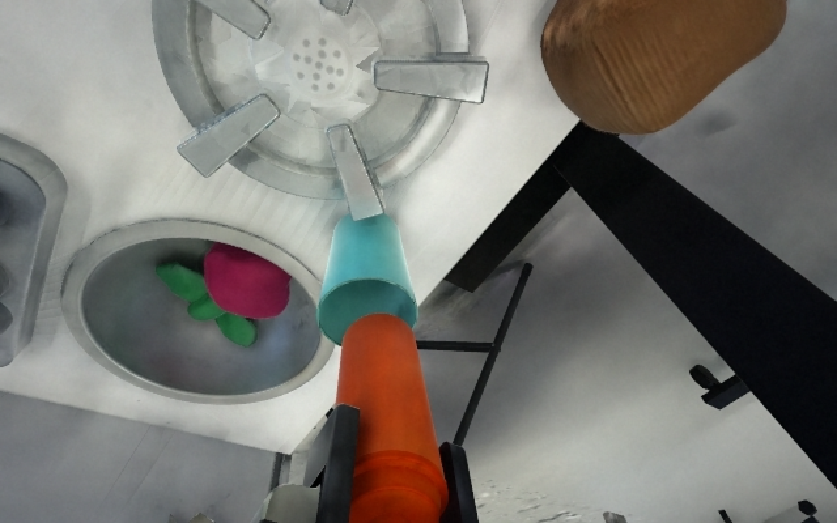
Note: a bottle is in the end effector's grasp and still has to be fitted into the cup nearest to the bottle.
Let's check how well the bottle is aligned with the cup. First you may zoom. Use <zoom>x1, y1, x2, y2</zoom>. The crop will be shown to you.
<zoom>230, 150, 590, 510</zoom>
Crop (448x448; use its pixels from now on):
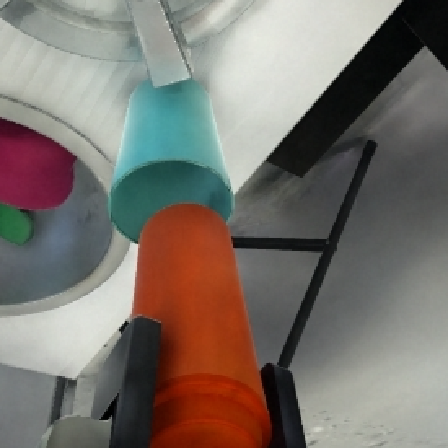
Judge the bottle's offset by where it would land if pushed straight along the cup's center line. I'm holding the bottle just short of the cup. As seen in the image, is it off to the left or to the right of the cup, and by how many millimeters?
To the right, 4.7 mm
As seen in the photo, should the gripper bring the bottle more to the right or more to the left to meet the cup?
It should bring it more to the left.
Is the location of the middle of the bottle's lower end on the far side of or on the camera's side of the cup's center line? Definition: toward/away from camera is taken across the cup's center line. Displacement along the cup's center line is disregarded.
Far side
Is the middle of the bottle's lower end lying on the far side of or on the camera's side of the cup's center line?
Far side
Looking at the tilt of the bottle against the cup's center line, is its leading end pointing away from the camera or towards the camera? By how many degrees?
16° away
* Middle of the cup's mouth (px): (171, 208)
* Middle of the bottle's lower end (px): (185, 241)
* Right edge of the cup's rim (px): (231, 205)
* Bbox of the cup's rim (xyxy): [110, 161, 231, 248]
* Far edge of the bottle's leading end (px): (186, 280)
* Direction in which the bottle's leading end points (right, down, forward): [-0.11, -0.35, 0.93]
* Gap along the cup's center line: 9.5 mm
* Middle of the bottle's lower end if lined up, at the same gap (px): (172, 226)
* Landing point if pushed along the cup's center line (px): (184, 223)
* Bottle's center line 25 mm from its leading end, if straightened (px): (187, 298)
